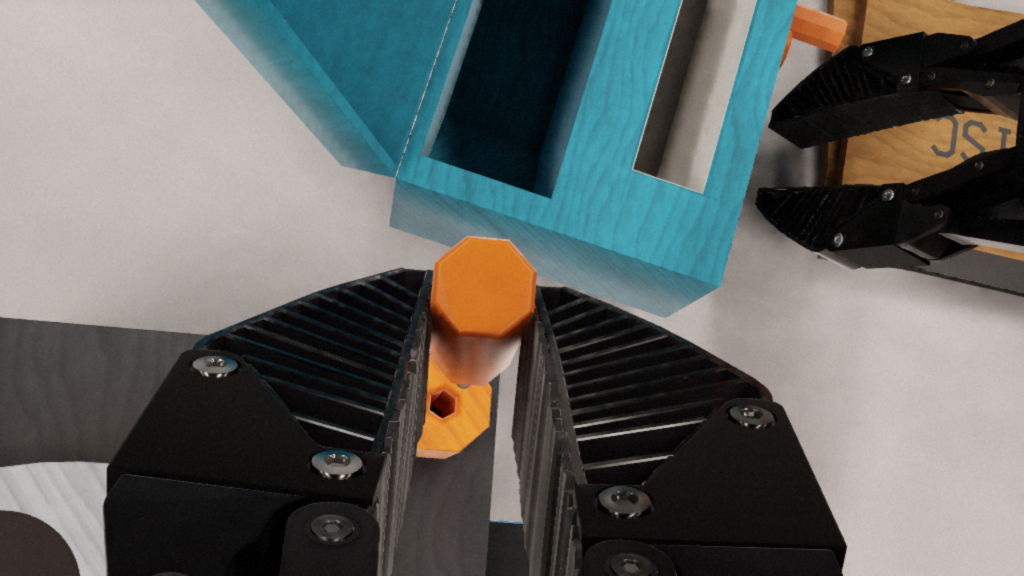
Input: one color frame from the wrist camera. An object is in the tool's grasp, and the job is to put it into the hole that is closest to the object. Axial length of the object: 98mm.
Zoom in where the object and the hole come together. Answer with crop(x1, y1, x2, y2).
crop(390, 340, 520, 470)
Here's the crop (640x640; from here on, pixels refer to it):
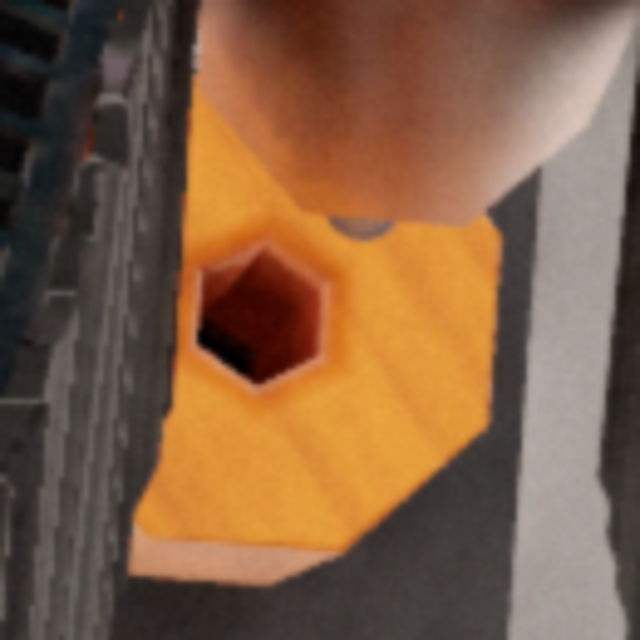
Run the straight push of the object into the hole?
Not yet. Tilt the object's upper end 4° right, pivoting on its bottom. Shift the object 2.9 mm left and 3.2 mm down in the image. Then guide it straight in.
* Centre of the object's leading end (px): x=361, y=205
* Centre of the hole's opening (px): x=264, y=310
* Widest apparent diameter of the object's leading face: 80 px
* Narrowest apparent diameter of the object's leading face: 79 px
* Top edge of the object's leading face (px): x=362, y=165
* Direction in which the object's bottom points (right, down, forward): [-0.07, 0.21, 0.97]
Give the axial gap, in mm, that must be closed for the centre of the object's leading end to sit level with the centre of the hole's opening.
Hard to tell from nearly end-on: about 12 to 40 mm. A side view would settle it.
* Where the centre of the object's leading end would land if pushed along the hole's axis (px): x=325, y=243
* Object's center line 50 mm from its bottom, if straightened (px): x=497, y=64
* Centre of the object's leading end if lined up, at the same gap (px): x=296, y=277
